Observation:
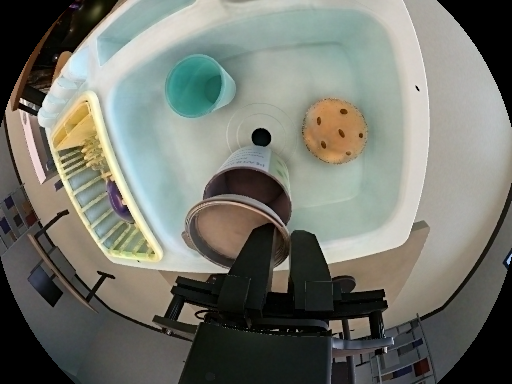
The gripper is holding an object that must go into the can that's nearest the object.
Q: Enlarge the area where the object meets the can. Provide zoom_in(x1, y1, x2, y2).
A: zoom_in(150, 90, 340, 280)
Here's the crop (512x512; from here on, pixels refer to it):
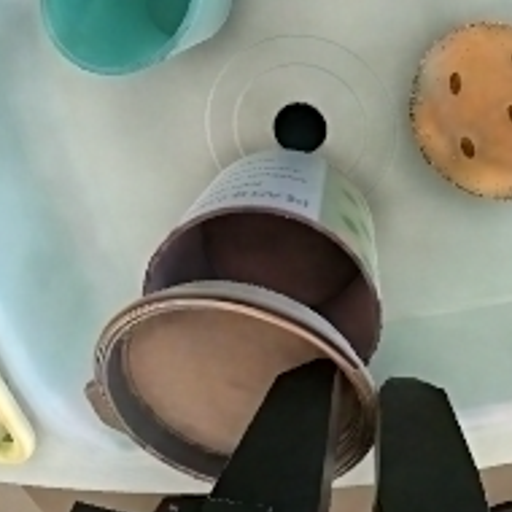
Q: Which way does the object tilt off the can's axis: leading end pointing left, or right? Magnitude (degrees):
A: Right, 1°
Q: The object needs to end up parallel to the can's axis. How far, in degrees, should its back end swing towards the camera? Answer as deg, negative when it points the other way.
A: 6
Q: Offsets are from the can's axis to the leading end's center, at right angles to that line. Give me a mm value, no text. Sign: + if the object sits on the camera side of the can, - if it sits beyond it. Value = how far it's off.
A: -5.6
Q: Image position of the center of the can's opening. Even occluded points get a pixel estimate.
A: (257, 321)
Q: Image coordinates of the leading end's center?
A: (238, 384)
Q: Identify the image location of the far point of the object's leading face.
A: (218, 451)
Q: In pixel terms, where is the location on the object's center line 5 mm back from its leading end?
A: (233, 400)
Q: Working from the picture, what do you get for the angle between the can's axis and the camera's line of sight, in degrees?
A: 35°
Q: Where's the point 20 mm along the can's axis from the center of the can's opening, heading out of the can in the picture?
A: (242, 371)
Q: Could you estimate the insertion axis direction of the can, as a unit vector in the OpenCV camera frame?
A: [0.12, -0.47, 0.88]
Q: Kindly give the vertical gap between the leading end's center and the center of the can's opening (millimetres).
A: 18.6 mm
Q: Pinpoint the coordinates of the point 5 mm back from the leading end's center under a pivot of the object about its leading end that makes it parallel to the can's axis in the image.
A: (234, 399)
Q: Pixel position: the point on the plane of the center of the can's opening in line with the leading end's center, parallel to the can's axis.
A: (252, 338)
